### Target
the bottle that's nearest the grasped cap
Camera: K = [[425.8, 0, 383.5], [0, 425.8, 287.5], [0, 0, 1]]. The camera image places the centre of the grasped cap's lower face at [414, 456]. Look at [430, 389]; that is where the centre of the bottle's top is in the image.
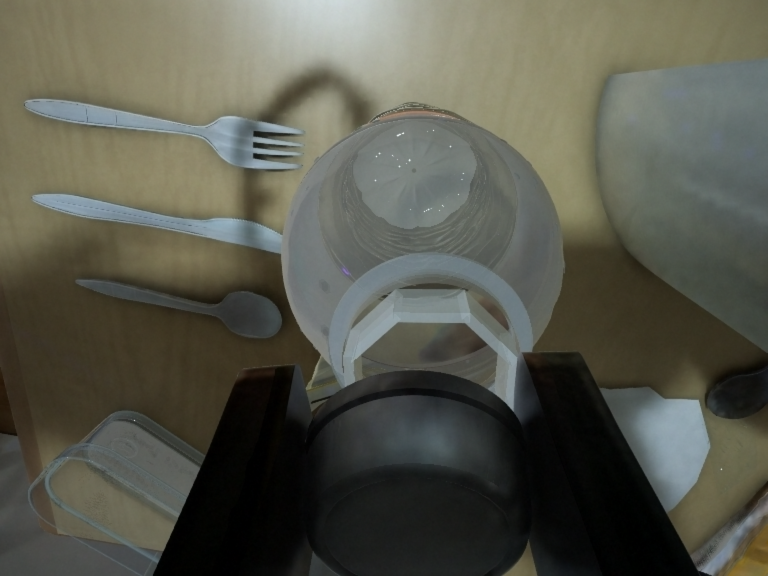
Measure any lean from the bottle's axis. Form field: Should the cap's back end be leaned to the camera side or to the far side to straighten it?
The back end should be leaned 5° to the camera side.
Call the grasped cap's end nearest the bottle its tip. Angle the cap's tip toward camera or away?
away
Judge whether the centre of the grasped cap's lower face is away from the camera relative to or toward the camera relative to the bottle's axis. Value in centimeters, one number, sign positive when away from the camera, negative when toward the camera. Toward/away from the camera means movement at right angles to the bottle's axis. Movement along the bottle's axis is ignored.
0.84
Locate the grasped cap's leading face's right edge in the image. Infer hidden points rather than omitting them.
[527, 455]
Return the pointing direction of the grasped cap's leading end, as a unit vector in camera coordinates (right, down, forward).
[0.05, -0.48, 0.87]
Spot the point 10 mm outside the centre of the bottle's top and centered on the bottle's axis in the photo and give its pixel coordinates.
[433, 444]
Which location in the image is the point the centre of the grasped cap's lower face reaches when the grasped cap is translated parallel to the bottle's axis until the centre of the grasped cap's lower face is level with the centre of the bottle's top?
[414, 438]
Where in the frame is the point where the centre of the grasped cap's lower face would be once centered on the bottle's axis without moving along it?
[431, 406]
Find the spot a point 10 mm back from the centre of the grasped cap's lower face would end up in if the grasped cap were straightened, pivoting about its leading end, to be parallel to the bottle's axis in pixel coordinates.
[414, 523]
